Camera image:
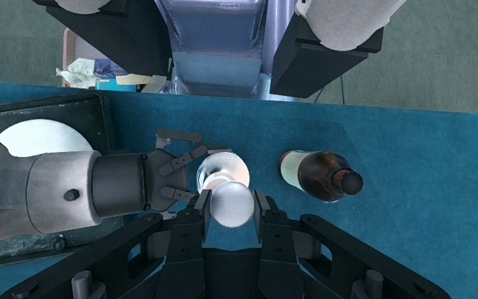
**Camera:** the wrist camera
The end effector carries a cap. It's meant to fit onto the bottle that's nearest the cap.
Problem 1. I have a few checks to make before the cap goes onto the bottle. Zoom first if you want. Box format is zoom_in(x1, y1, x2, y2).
zoom_in(170, 150, 280, 260)
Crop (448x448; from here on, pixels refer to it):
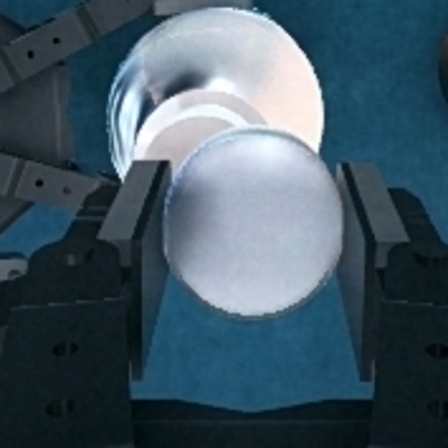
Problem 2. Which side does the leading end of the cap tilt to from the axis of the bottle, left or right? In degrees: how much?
1 degree right
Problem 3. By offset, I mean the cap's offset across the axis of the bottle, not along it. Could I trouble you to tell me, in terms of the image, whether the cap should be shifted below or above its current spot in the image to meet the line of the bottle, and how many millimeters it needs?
Above, 4.6 mm
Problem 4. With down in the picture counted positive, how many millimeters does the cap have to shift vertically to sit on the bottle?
-4.6 mm
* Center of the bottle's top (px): (201, 178)
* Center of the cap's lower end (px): (253, 204)
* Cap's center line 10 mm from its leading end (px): (253, 219)
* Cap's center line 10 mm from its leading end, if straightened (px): (254, 218)
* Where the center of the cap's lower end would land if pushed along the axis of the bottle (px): (253, 200)
